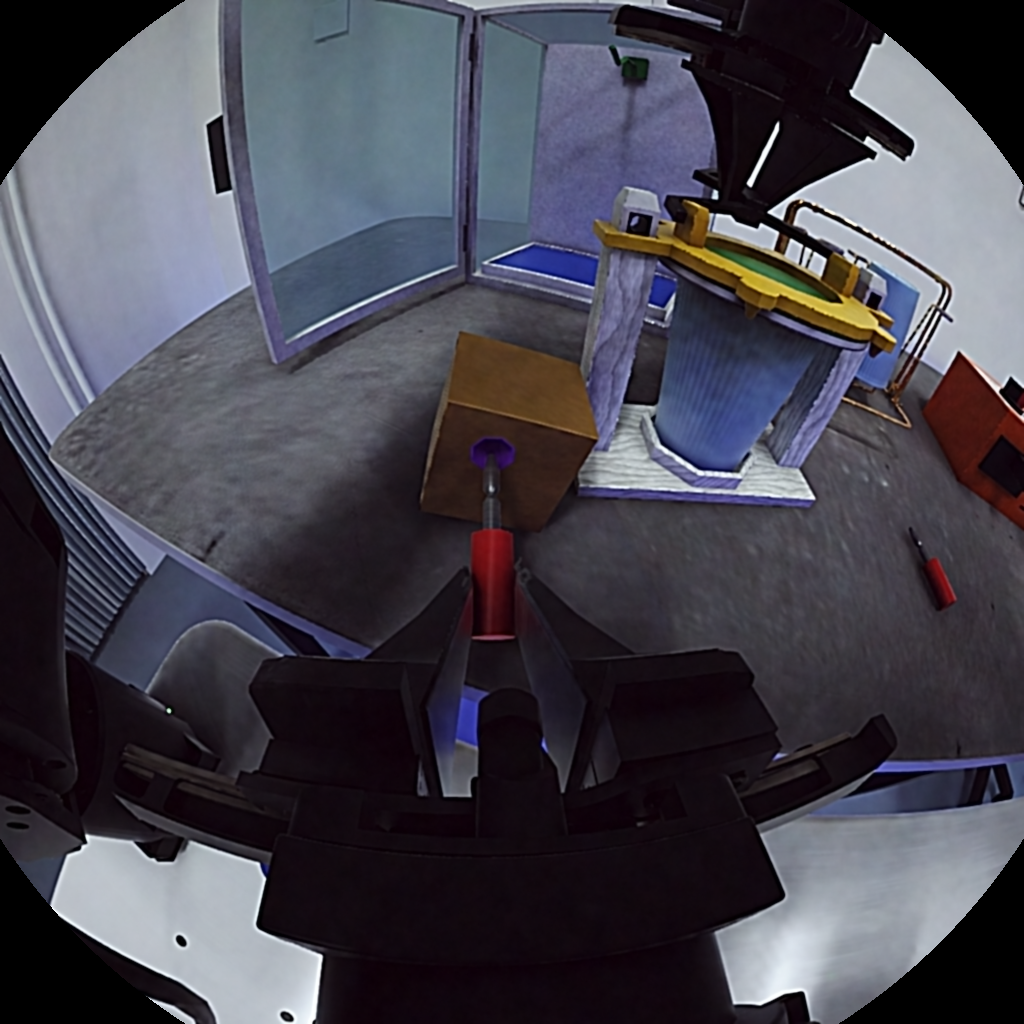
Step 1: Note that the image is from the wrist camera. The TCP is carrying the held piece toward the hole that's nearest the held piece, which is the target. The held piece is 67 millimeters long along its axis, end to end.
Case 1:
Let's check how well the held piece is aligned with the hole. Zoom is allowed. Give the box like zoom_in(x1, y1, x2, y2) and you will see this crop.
zoom_in(380, 390, 600, 610)
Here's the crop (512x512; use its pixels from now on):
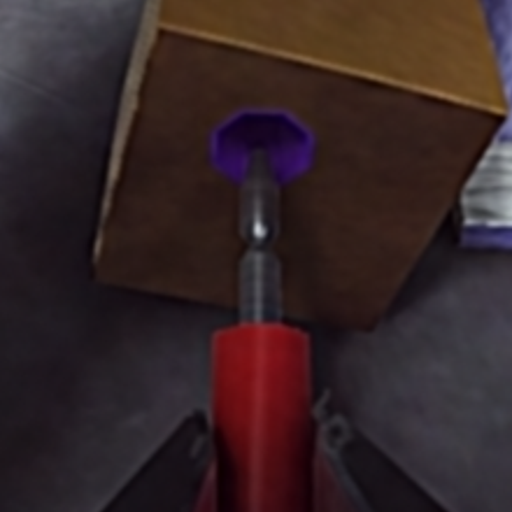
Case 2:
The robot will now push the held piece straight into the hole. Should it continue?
No. Tilt the held piece's tail end 16.3 deg toward the viewer, pivoting on its leading end. Shift the held piece 1.8 mm away from the viewer. Then push it straight in.
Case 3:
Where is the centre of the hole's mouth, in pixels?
(261, 149)
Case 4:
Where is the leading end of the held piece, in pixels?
(259, 151)
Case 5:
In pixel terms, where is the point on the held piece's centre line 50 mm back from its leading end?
(262, 457)
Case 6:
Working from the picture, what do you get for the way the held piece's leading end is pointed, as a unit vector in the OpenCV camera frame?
[-0.03, -0.92, 0.39]
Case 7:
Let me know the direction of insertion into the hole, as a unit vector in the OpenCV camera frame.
[-0.02, -0.77, 0.64]
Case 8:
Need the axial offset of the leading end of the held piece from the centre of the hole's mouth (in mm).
2.4 mm
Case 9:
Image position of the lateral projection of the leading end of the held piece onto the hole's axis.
(261, 159)
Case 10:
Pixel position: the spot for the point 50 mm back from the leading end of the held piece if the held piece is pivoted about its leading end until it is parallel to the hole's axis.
(255, 417)
